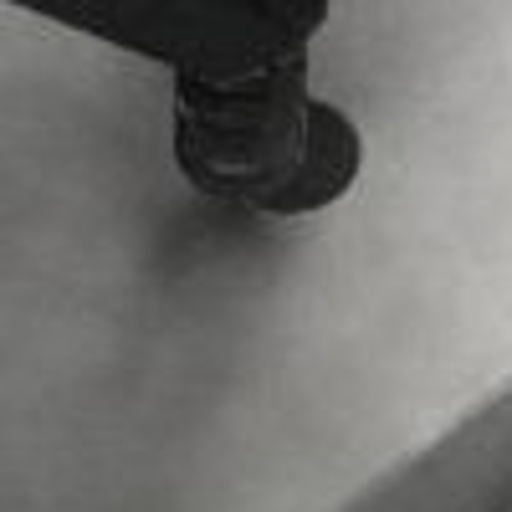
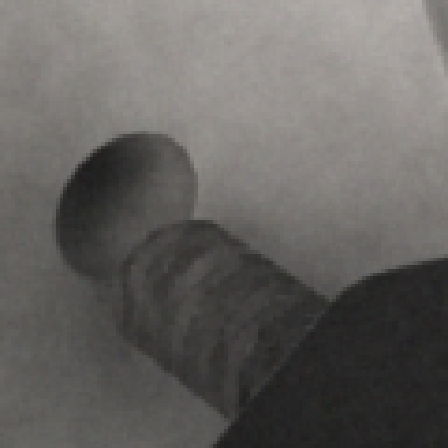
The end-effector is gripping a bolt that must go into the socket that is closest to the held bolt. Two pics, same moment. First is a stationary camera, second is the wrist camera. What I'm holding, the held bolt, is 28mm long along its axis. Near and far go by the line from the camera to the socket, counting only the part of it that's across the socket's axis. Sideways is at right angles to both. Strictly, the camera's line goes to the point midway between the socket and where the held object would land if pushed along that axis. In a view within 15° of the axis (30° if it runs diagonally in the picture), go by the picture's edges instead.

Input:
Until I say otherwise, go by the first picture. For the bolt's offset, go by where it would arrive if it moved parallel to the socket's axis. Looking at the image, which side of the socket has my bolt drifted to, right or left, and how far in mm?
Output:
Left, 3.1 mm

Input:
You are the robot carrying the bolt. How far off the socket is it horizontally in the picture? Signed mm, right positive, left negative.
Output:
-3.1 mm

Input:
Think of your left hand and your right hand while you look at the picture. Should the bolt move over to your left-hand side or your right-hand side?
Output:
It should move over to the right-hand side.

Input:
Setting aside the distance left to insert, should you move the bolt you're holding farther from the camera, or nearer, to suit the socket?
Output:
Farther

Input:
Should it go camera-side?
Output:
No.
